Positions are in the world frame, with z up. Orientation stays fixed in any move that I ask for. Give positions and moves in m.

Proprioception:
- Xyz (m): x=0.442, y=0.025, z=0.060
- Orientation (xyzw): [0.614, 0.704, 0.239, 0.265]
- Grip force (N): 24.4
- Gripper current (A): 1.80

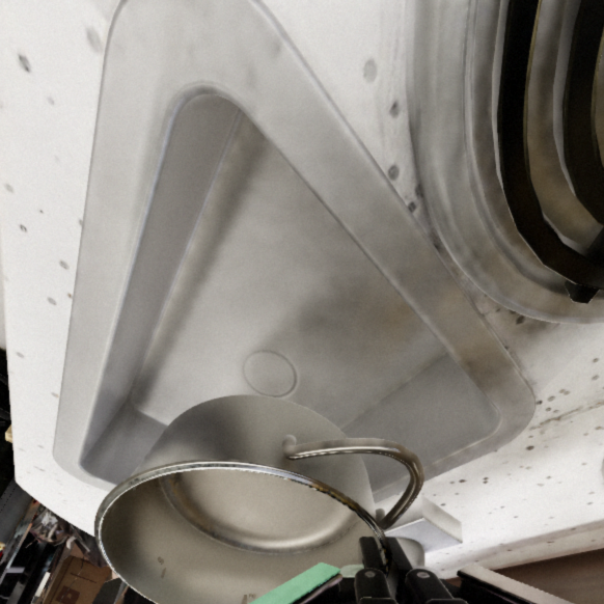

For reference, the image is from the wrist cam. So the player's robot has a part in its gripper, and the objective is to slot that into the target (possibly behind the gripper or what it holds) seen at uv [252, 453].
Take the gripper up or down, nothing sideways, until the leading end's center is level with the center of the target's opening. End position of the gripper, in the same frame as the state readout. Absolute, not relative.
x=0.442, y=0.025, z=0.042
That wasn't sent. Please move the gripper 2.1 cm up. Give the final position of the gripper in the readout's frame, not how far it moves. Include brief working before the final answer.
Now at x=0.442, y=0.025, z=0.060
Move by x=0.000, y=0.000, z=0.021
x: 0.442 + 0.000 = 0.442
y: 0.025 + 0.000 = 0.025
z: 0.060 + 0.021 = 0.081
Answer: x=0.442, y=0.025, z=0.081
